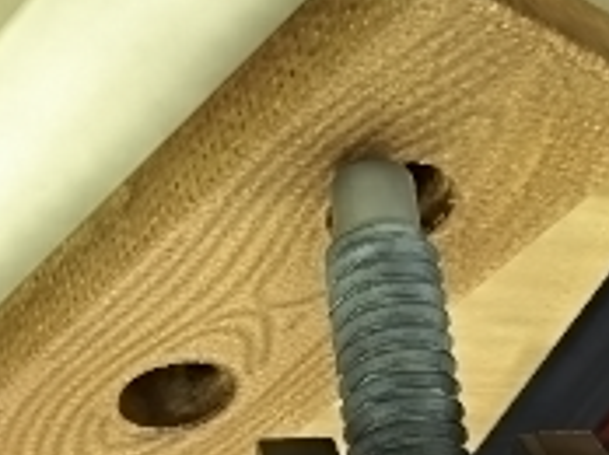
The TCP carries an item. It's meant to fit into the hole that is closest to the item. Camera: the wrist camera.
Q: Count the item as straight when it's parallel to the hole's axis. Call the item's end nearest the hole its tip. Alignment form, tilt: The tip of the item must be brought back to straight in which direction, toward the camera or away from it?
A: The tip must be brought back 4° away from the camera.
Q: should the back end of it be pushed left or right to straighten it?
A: right
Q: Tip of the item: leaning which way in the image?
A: Right
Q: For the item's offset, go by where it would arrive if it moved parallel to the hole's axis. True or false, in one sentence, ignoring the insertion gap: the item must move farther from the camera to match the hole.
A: True, it must move farther from the camera.
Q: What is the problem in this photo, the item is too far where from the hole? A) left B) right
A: A
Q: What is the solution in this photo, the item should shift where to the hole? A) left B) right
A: B
